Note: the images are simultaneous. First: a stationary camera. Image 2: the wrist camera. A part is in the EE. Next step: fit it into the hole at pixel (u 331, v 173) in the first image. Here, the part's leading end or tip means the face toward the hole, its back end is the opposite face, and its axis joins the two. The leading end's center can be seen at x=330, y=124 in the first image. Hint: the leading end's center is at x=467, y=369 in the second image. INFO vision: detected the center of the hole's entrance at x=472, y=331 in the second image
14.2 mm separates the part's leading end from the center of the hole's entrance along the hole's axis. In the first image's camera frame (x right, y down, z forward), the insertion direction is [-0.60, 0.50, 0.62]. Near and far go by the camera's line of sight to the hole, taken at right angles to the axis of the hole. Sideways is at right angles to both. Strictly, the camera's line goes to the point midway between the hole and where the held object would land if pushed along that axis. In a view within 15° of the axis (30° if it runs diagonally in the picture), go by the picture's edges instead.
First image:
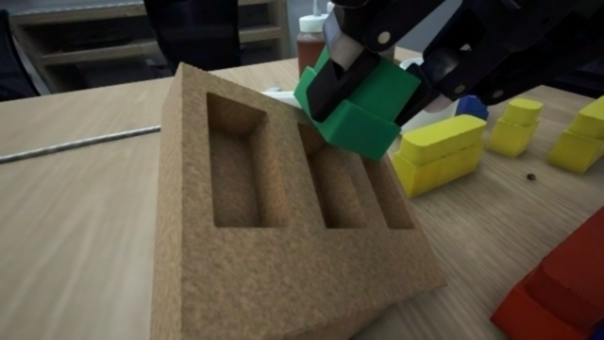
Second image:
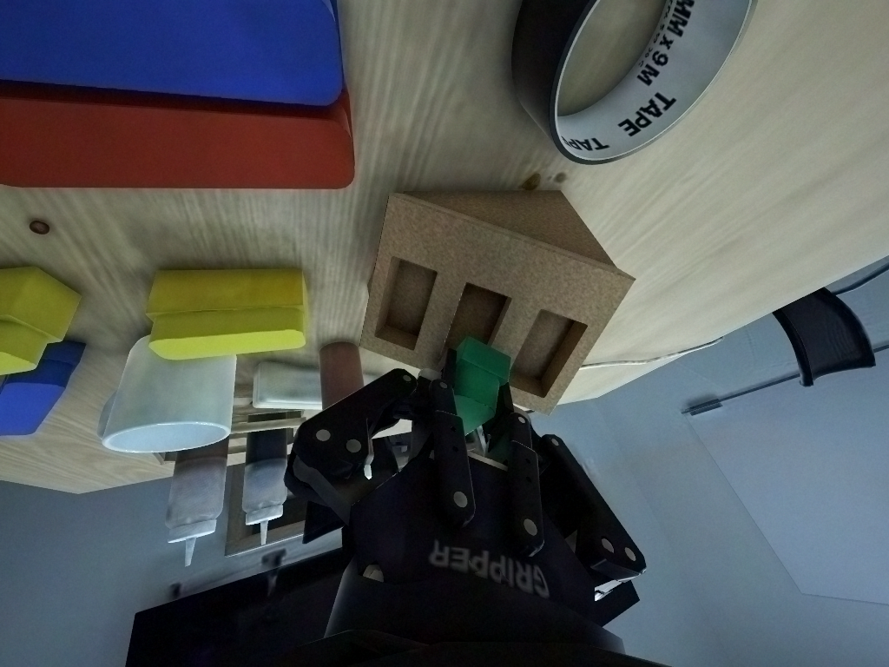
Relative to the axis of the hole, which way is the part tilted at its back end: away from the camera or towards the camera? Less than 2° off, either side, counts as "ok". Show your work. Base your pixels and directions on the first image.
Leading end at x=330, y=124
10 mm back along its center line: x=340, y=107
If it were straight, that would be at x=343, y=112
The difference has a component of 1.5 px away from the camera
At about 0.78 px/mm, that's 1.5 / 0.78 = 1.9 mm
Its back end leans asin(1.9 / 10) = 11° that way, so its leading end points towards the camera
So: Away
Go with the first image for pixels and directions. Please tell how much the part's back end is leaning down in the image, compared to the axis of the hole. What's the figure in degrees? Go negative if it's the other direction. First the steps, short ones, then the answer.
Leading end at x=330, y=124
10 mm back along its center line: x=340, y=107
If it were straight, that would be at x=343, y=112
The difference has a component of 6.0 px up in the image
At about 1.9 px/mm, that's 6.0 / 1.9 = 3.2 mm
Its back end leans asin(3.2 / 10) = 19° that way, so its leading end points down in the image
So: -19
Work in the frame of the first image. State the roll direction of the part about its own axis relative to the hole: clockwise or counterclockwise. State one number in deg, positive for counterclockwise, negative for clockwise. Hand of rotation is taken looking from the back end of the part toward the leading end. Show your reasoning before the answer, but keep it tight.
Across its leading end, its midline runs from x=306, y=114 to x=352, y=133
Matched to the hole, that would run from x=308, y=116 to x=350, y=130
So it's rolled about 11° clockwise
So: -11
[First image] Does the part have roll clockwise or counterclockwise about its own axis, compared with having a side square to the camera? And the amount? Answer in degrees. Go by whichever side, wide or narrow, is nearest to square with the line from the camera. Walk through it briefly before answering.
Across its leading end, its midline runs from x=306, y=114 to x=352, y=133
Square to the camera, that would run from x=305, y=109 to x=355, y=138
So it's rolled about 31° counterclockwise
So: Counterclockwise, 31°
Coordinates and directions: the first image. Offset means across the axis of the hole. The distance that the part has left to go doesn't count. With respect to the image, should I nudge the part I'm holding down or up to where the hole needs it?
down
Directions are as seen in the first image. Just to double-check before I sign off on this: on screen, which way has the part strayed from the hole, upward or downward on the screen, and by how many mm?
Upward, 21.2 mm
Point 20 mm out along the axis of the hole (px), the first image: x=357, y=153
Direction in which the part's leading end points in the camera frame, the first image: [-0.45, 0.79, 0.42]
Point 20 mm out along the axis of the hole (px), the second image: x=470, y=343
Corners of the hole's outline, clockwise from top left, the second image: x=465, y=281, x=512, y=298, x=478, y=374, x=438, y=359
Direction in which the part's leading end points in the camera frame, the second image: [0.24, -0.71, 0.66]
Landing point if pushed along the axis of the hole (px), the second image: x=469, y=359
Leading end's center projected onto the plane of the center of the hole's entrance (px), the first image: x=314, y=139
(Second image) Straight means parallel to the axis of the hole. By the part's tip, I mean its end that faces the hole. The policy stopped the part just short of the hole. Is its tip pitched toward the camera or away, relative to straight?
Its tip is pitched toward the camera.
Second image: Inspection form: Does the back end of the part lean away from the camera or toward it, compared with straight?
The back end leans 22° away from the camera.
